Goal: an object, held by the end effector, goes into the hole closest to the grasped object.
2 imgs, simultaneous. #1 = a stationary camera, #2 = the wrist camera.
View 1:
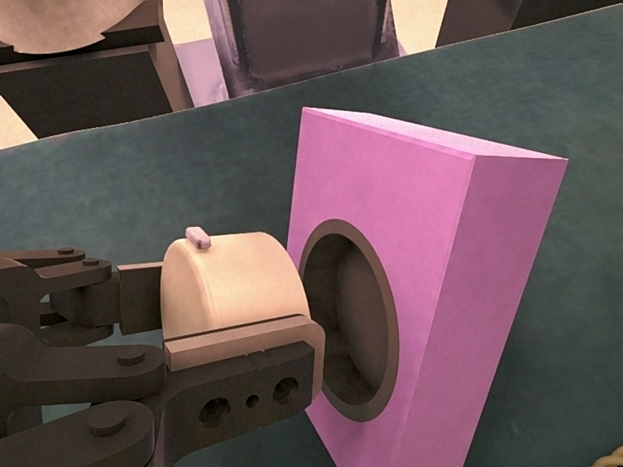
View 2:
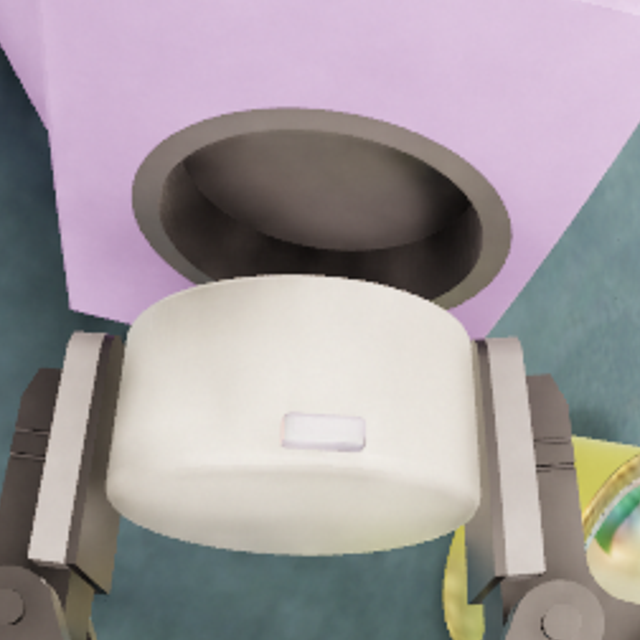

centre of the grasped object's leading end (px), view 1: [267, 316]
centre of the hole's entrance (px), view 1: [337, 316]
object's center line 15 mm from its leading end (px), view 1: [222, 326]
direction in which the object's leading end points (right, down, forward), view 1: [0.84, -0.08, 0.54]
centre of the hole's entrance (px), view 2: [318, 236]
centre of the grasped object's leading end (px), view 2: [298, 358]
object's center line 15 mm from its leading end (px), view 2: [295, 446]
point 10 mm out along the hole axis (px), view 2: [310, 284]
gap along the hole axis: 26.2 mm
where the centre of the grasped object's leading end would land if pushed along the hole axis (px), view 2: [320, 224]
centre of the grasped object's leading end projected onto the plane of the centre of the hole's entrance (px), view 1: [338, 306]

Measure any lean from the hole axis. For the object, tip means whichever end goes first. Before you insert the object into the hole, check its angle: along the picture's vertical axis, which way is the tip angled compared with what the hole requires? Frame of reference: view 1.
Up

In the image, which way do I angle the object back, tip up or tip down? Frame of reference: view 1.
Tip down

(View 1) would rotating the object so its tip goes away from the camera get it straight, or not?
no

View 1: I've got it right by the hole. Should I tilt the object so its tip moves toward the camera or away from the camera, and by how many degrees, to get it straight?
Tip toward the camera, 6°

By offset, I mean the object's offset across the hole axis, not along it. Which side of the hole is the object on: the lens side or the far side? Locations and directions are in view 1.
the lens side

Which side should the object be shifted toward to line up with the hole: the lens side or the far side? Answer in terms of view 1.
the far side
